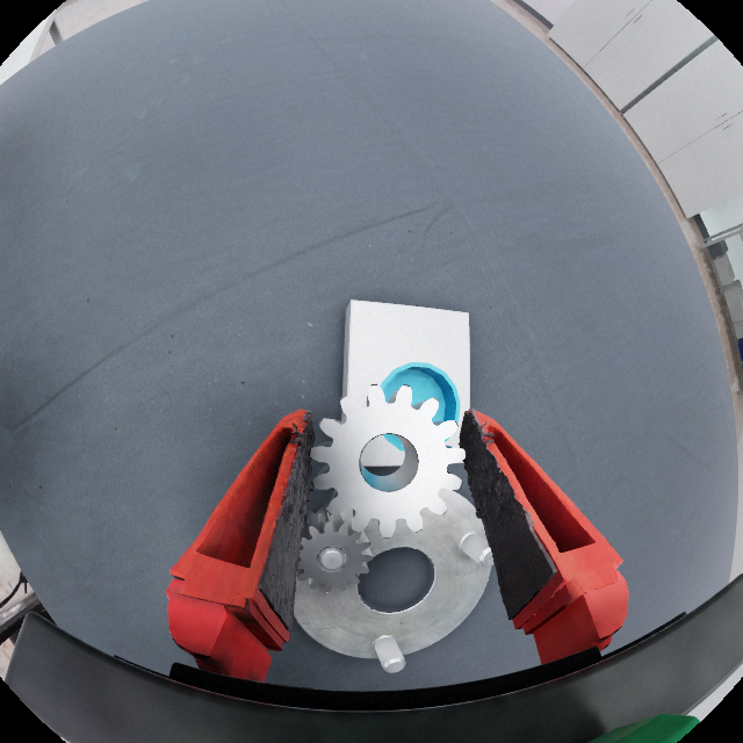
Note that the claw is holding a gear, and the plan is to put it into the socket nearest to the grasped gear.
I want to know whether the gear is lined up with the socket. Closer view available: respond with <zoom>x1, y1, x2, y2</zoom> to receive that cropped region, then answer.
<zoom>170, 240, 560, 630</zoom>
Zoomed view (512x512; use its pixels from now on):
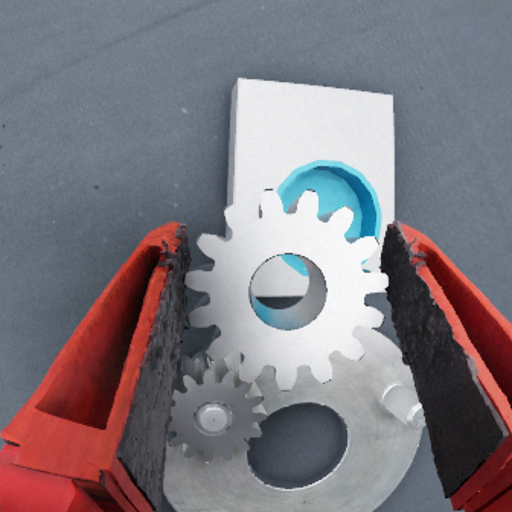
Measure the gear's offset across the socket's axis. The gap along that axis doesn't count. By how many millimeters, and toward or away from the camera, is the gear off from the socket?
33 mm toward the camera.
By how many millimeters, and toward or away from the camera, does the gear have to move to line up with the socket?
33 mm away from the camera.
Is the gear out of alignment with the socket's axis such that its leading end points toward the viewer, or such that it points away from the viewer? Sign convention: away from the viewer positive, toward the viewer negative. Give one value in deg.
10.8
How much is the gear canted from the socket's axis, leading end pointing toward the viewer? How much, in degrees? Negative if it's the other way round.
-10.8
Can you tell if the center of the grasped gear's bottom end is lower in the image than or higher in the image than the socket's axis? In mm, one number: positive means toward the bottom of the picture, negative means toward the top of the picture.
22
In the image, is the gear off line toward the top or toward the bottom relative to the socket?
Toward the bottom
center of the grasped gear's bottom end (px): [279, 280]
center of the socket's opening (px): [328, 219]
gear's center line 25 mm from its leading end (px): [288, 291]
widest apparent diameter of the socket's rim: 108 px
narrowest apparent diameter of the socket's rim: 100 px
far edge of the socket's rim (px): [376, 229]
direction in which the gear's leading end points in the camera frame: [-0.04, 0.15, 0.99]
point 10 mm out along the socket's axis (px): [337, 220]
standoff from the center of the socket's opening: 61 mm
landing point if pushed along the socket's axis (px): [240, 257]
